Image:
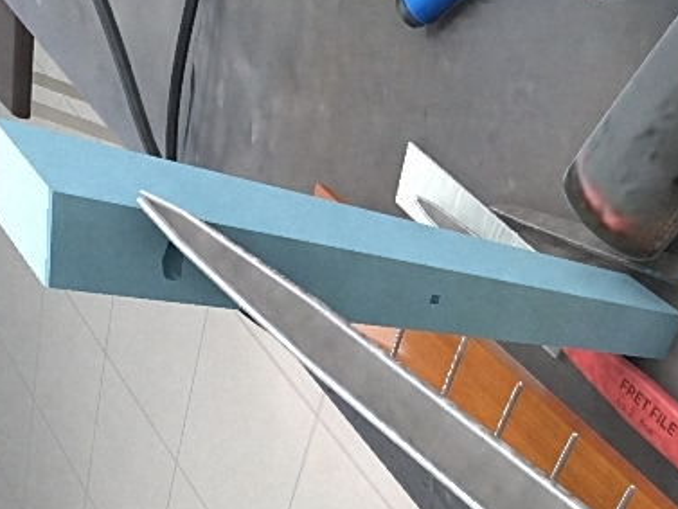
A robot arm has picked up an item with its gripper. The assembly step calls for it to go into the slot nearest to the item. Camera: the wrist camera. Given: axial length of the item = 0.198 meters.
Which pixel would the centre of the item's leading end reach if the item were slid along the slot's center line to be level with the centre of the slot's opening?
[140, 195]
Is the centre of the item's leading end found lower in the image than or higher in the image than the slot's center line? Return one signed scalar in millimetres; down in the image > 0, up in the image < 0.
-10.9
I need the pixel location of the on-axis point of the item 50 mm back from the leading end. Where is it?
[339, 358]
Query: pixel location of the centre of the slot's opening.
[172, 257]
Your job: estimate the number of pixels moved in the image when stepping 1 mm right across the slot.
6.2
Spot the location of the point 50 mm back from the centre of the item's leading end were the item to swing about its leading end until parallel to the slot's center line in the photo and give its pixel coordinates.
[286, 356]
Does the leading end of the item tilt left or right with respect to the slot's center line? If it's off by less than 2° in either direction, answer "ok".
left
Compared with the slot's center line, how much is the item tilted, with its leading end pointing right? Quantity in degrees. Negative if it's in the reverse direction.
-7
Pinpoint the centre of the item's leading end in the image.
[142, 197]
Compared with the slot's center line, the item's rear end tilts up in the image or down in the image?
down
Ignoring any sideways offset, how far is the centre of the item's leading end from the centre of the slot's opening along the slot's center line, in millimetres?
0.9 mm
